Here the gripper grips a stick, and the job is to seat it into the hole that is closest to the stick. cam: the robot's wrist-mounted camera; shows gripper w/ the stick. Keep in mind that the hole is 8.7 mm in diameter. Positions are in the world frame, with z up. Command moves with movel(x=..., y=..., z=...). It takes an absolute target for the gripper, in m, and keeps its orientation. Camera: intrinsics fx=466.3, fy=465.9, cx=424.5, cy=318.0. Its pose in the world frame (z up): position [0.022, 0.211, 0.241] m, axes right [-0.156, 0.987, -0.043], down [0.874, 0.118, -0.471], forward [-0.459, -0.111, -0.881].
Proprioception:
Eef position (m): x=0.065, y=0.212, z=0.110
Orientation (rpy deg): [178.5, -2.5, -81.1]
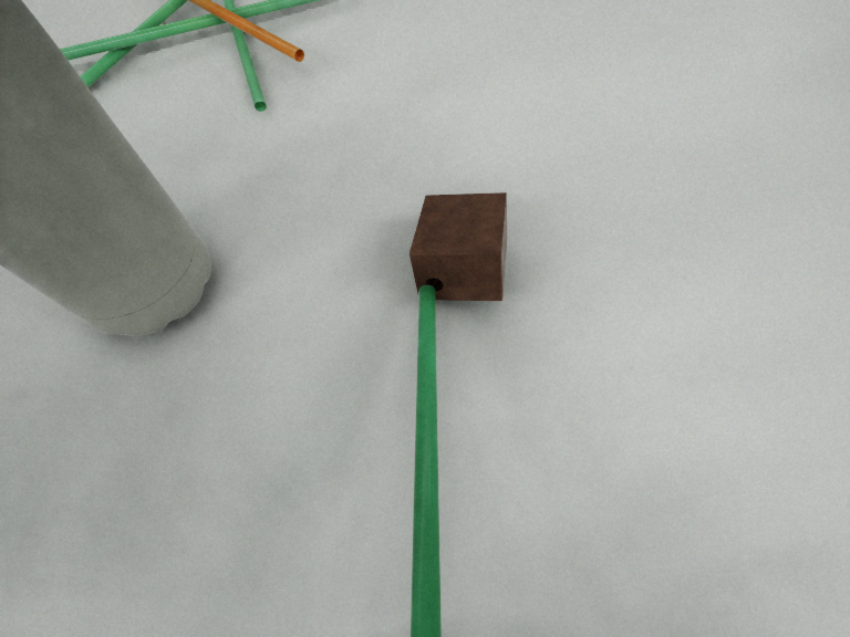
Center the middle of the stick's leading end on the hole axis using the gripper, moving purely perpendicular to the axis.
movel(x=0.064, y=0.215, z=0.113)
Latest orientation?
[178.5, -2.5, -81.1]
